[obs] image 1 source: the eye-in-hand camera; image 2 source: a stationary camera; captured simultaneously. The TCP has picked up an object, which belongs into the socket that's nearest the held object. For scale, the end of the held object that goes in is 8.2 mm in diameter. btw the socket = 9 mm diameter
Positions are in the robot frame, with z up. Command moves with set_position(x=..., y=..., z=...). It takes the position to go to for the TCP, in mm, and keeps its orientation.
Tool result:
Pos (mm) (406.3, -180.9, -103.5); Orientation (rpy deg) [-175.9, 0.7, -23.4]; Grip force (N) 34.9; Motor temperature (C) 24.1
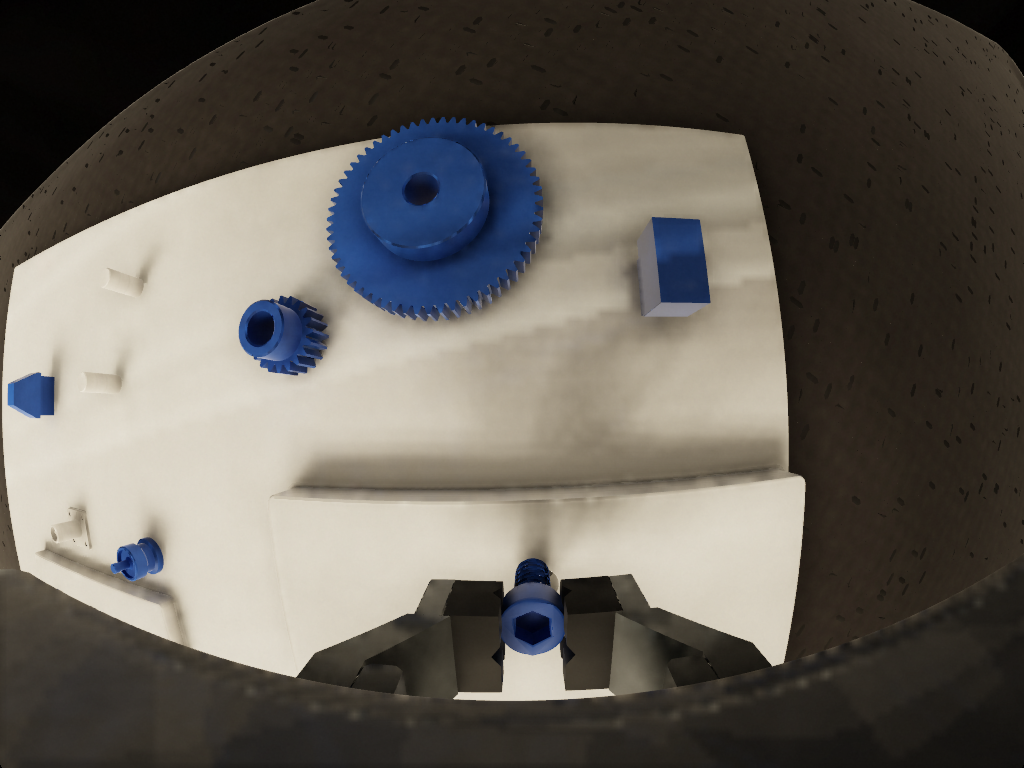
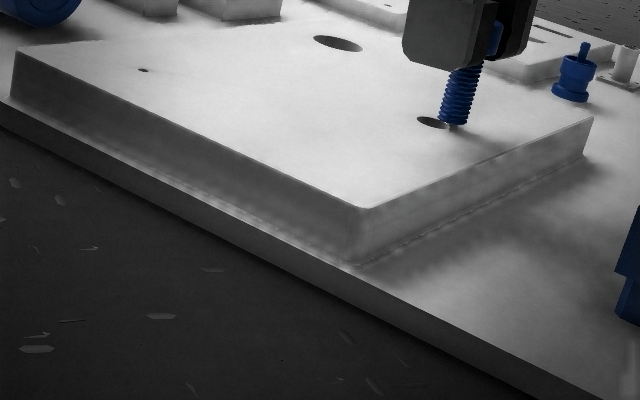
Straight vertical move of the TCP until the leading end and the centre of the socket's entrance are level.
set_position(x=406.3, y=-180.9, z=-105.3)

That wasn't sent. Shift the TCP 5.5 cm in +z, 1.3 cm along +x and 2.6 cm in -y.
set_position(x=419.3, y=-206.9, z=-48.5)

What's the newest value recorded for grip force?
34.9 N
